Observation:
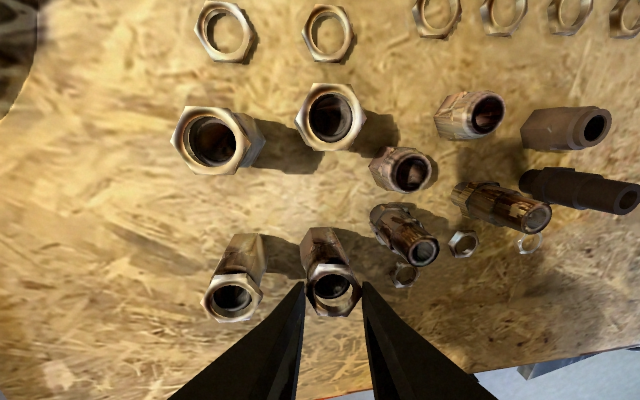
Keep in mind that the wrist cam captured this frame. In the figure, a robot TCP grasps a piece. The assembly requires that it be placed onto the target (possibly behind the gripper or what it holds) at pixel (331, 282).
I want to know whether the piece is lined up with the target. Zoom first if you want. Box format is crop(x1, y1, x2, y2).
crop(290, 230, 390, 330)
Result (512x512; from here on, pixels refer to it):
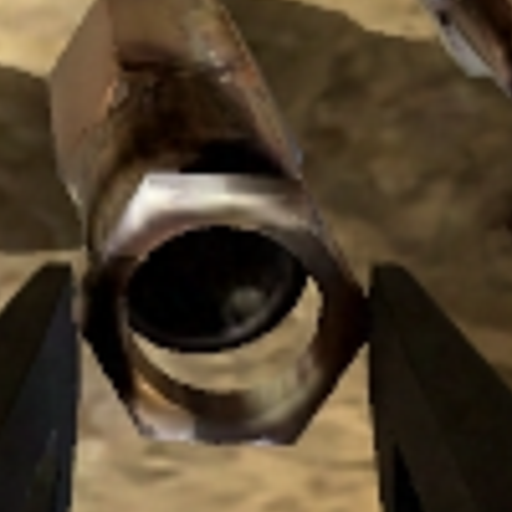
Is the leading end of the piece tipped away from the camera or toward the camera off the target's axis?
Away
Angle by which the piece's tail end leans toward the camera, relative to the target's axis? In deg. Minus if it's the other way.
13
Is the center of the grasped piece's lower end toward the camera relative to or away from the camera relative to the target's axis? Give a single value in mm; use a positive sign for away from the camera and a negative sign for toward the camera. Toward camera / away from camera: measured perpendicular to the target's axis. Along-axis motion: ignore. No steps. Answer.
-1.6
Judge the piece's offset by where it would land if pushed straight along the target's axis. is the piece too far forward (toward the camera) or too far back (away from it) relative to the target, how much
too far forward, 1.6 mm
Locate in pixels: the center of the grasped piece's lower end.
(221, 299)
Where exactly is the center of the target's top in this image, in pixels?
(212, 270)
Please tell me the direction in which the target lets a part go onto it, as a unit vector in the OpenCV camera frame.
[-0.14, -0.29, 0.95]
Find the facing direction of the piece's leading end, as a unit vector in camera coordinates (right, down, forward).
[0.06, -0.12, 0.99]
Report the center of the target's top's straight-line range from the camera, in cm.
12.1 cm
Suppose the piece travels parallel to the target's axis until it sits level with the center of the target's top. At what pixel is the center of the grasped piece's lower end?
(209, 257)
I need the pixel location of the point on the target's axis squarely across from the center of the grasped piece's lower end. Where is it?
(224, 312)
